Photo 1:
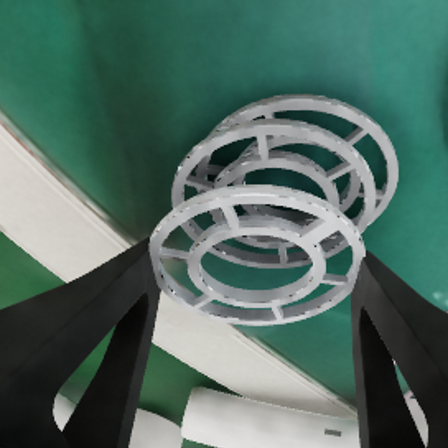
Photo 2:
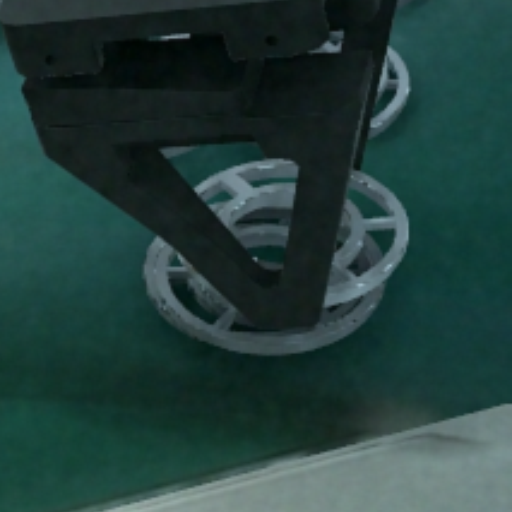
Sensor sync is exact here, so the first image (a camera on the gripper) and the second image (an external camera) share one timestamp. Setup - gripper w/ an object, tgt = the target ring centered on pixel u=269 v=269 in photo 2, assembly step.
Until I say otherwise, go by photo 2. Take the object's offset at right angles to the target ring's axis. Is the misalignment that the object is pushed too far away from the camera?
No

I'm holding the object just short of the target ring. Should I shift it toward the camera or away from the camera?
I should shift it away from the camera.

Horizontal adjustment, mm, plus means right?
-4.4 mm

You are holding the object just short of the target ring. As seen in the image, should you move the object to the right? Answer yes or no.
No

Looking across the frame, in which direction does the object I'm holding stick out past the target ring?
To the right.
